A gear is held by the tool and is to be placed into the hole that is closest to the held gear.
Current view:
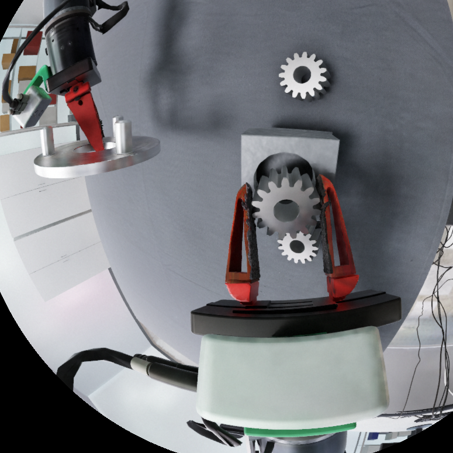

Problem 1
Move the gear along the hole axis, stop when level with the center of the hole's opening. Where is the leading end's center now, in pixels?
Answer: [285, 193]

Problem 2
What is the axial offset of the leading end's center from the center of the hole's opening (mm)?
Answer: 1.7 mm

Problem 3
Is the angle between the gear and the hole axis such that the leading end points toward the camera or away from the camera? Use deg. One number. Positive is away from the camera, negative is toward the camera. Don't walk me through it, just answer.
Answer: +1

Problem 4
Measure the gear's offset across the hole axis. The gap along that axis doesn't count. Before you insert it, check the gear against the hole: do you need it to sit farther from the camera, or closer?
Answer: Closer

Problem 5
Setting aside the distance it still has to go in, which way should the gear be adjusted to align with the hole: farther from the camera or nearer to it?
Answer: Nearer

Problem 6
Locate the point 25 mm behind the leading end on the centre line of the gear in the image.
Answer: [286, 211]

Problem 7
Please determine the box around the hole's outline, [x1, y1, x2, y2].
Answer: [253, 152, 315, 209]

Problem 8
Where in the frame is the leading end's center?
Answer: [285, 194]

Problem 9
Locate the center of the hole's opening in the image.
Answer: [284, 182]

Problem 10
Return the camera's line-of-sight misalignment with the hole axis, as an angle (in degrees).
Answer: 22 degrees
